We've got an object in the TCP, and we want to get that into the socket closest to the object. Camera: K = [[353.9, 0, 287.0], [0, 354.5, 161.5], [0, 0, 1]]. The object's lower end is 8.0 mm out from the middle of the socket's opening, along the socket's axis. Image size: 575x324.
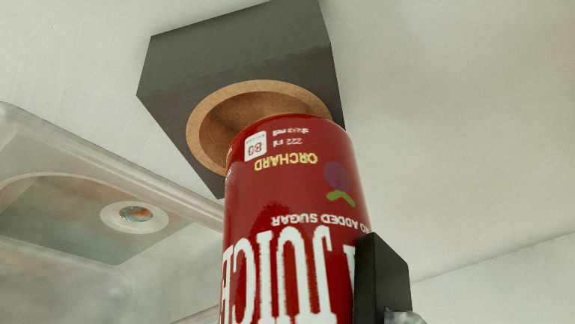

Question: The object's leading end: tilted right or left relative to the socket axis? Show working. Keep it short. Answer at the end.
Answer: Leading end at x=289, y=147
50 mm back along its center line: x=298, y=251
If it were straight, that would be at x=303, y=248
The difference has a component of 5.0 px left
At about 2.66 px/mm, that's 5.0 / 2.66 = 1.9 mm
Its rear end leans asin(1.9 / 50) = 2° that way, so its leading end points right
Answer: Right
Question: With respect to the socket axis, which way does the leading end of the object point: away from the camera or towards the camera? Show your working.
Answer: Leading end at x=289, y=147
50 mm back along its center line: x=298, y=251
If it were straight, that would be at x=303, y=248
The difference has a component of 2.6 px away from the camera
At about 1.14 px/mm, that's 2.6 / 1.14 = 2.3 mm
Its rear end leans asin(2.3 / 50) = 3° that way, so its leading end points towards the camera
Answer: Towards
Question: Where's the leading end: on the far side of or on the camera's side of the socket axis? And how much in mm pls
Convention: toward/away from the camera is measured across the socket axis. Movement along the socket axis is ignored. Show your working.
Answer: Leading end at x=289, y=147, socket at x=261, y=138
Gap along the axis ≈ 8.0 mm
Pushed straight in, it lands at x=288, y=134
Its miss has a component of 1.0 px towards the camera
Scale that way ≈ 1.43 px/mm
Offset = 1.0 / 1.43 = 0.7 mm
Answer: 0.7 mm to the camera's side
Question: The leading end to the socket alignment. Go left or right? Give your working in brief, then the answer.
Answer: Leading end at x=289, y=147, socket at x=261, y=138
Gap along the axis ≈ 8.0 mm
Pushed straight in, it lands at x=288, y=134
Its miss has a component of 27.0 px right
Scale that way ≈ 2.1 px/mm
Offset = 27.0 / 2.1 = 12.9 mm
Answer: Left
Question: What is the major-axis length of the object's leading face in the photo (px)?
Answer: 107
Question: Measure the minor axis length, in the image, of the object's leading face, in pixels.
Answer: 67
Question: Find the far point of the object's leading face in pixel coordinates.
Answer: x=291, y=177
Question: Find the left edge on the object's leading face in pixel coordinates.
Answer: x=236, y=151
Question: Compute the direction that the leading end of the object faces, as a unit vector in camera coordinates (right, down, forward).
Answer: [-0.06, -0.81, 0.59]
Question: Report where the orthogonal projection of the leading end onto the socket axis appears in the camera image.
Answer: x=262, y=151
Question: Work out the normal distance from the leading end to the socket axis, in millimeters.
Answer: 12.9
